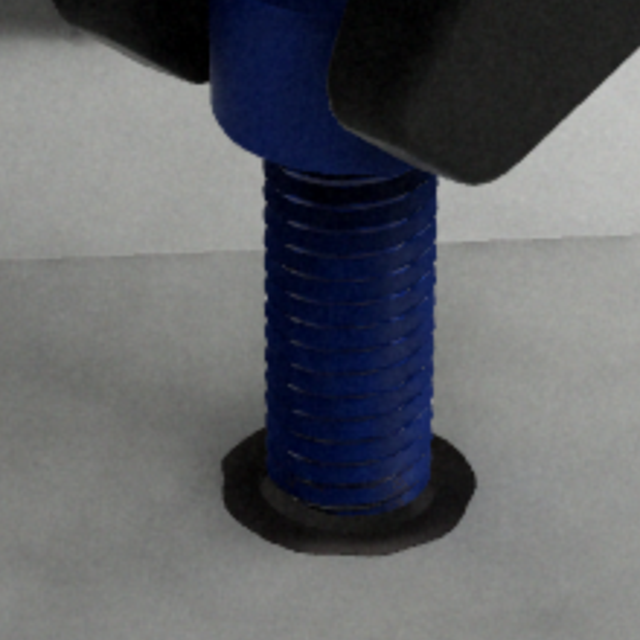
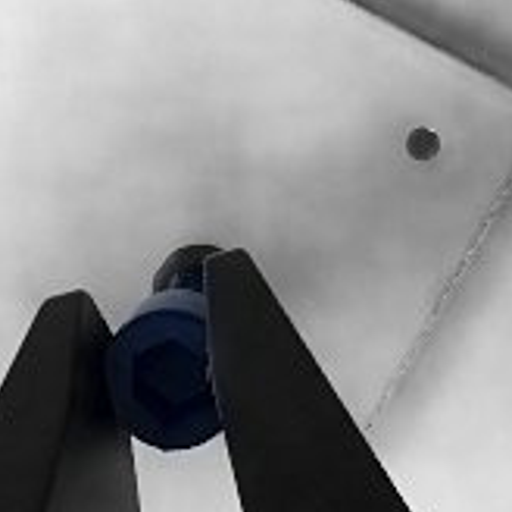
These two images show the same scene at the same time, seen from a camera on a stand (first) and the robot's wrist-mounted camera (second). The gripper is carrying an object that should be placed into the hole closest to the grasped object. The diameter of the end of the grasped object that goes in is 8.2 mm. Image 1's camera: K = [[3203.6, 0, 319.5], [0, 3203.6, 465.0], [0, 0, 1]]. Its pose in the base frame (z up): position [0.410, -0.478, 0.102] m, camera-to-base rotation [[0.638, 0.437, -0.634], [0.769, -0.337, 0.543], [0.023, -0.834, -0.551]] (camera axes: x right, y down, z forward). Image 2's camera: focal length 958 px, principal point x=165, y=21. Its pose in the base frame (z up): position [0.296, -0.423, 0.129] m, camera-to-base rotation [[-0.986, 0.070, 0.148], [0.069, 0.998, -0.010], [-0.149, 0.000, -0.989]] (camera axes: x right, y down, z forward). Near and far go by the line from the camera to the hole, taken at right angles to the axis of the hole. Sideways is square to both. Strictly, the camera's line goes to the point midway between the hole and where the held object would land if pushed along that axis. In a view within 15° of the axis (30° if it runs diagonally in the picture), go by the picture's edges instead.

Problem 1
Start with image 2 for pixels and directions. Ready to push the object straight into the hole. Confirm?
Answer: Yes. It's lined up and straight, so slide it straight in.
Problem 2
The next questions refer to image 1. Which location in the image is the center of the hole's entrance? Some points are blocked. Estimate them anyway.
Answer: x=348, y=481
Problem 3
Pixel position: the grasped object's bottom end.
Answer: x=348, y=472
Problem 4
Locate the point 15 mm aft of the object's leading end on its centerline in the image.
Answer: x=350, y=209
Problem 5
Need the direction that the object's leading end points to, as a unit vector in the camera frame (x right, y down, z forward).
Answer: [0.00, 0.82, 0.57]
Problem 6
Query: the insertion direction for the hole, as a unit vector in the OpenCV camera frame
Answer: [-0.02, 0.83, 0.55]
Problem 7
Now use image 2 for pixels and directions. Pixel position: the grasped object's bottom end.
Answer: x=205, y=301
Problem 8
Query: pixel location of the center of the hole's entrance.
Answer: x=203, y=298
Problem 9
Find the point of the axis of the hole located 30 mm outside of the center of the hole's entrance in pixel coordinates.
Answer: x=166, y=394
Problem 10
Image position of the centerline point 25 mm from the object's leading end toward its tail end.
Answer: x=175, y=368
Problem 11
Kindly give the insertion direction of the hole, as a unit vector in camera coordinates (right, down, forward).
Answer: [0.15, 0.00, 0.99]
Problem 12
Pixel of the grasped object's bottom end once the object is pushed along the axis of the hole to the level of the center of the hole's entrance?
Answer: x=205, y=300
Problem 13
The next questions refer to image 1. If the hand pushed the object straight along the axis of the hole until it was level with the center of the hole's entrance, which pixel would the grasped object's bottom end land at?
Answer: x=348, y=477
